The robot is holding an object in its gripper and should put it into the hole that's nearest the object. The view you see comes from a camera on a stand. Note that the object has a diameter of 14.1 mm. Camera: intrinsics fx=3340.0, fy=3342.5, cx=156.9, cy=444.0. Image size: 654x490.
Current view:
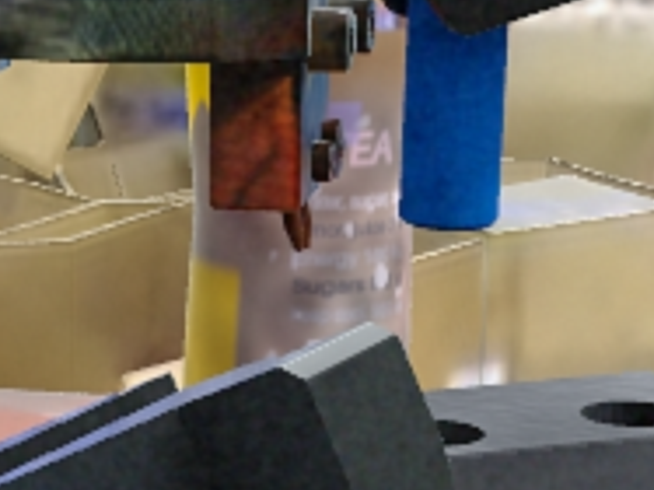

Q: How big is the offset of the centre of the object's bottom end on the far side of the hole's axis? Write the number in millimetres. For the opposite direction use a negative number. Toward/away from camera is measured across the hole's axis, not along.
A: 8
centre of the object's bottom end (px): (448, 222)
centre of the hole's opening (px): (432, 432)
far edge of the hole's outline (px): (432, 419)
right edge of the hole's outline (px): (485, 434)
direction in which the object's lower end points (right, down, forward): [-0.03, 0.96, 0.26]
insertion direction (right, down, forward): [-0.01, 0.97, 0.26]
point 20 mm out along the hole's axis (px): (436, 294)
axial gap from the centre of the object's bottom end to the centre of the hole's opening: 29 mm
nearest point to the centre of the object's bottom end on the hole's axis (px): (437, 234)
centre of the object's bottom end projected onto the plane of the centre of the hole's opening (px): (442, 417)
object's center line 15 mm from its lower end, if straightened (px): (451, 117)
